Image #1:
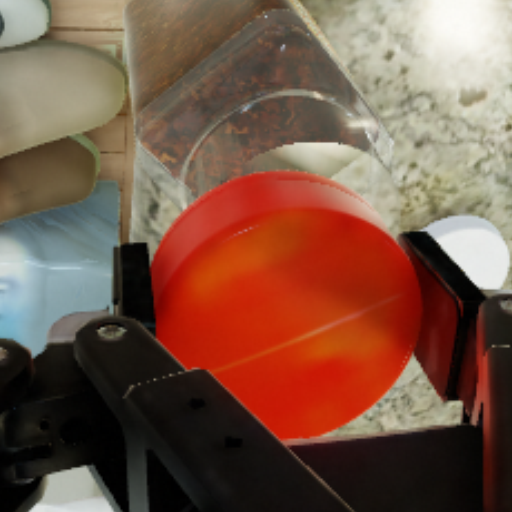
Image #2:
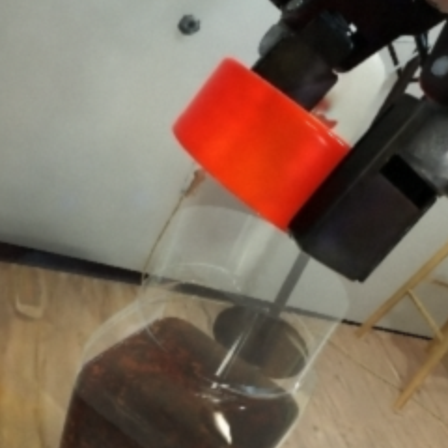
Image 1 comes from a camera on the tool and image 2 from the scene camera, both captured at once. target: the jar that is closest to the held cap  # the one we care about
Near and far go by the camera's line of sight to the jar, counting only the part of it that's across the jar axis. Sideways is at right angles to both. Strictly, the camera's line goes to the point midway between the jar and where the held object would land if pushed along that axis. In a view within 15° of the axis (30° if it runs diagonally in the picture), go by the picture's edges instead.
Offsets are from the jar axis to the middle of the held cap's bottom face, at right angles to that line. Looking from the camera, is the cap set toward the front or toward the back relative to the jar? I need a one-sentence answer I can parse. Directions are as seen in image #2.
It is set toward the back.

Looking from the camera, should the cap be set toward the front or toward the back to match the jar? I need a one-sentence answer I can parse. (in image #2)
It should be set toward the front.

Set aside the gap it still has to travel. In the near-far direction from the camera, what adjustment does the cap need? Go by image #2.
Move it nearer the camera.

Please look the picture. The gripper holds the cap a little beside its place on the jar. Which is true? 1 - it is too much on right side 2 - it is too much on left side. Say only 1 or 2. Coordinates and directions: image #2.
2

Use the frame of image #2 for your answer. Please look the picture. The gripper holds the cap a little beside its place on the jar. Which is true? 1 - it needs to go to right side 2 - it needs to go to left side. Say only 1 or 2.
1

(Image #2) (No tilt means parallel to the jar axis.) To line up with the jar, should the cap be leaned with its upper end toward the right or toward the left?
Its upper end should be leaned toward the left.

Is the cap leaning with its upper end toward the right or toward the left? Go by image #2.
Its upper end is leaning toward the right.

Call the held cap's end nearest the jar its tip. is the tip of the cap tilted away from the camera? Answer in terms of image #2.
no

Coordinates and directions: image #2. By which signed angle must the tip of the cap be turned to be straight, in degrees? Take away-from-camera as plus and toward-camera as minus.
+9°
